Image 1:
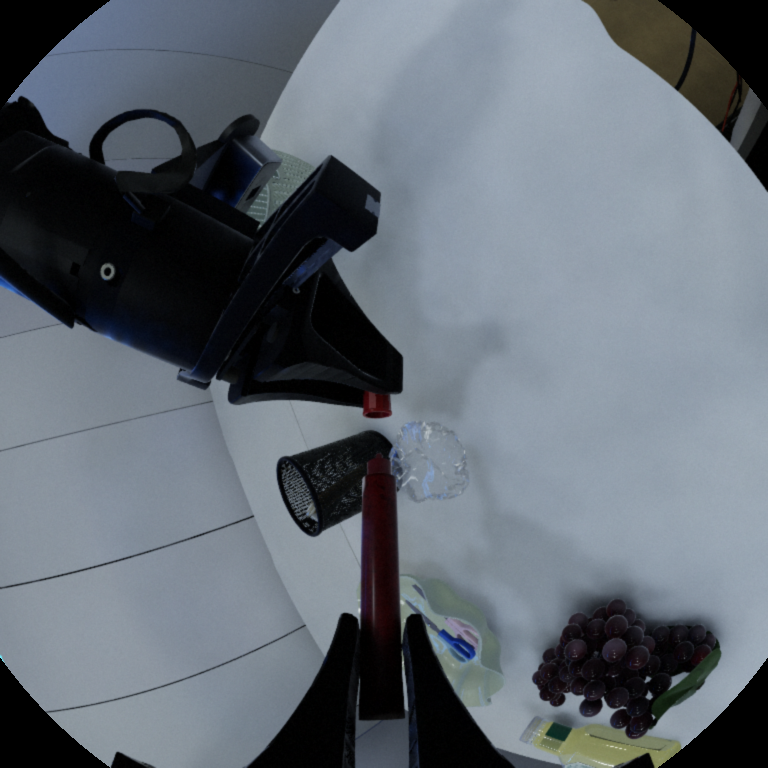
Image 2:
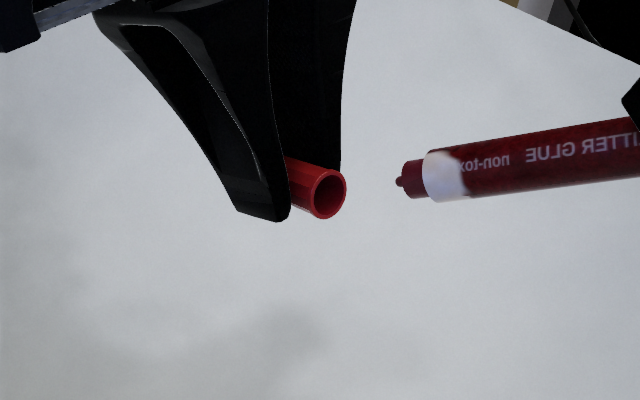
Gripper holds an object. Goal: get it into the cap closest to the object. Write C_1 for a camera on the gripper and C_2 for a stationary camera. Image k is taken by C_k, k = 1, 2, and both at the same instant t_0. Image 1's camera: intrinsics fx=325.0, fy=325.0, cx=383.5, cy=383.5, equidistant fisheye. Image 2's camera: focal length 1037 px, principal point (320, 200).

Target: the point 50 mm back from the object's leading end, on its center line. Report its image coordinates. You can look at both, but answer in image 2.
(565, 157)
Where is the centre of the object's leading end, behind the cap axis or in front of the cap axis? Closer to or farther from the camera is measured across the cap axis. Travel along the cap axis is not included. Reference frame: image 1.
In front
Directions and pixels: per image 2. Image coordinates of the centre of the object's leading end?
(396, 182)
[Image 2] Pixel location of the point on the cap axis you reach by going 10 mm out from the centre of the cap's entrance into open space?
(353, 204)
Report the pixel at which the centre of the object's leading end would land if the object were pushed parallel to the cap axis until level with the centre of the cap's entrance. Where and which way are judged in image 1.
(377, 409)
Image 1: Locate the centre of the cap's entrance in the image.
(377, 414)
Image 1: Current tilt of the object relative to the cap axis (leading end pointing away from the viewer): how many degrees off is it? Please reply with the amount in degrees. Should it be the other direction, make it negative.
22
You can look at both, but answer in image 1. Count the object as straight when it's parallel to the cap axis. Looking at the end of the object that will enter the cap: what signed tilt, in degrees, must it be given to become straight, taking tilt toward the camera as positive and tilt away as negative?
22°
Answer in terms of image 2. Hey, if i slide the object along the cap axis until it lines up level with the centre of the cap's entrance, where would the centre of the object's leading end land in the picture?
(343, 164)
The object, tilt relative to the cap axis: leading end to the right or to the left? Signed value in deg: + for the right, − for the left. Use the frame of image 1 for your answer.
1
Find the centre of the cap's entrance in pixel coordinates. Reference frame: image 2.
(328, 195)
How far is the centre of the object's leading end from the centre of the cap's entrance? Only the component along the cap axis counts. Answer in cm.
2.04 cm
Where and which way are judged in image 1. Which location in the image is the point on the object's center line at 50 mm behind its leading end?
(380, 564)
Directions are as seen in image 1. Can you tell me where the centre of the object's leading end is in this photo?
(379, 453)
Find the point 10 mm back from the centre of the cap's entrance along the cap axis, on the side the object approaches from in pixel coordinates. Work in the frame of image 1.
(378, 434)
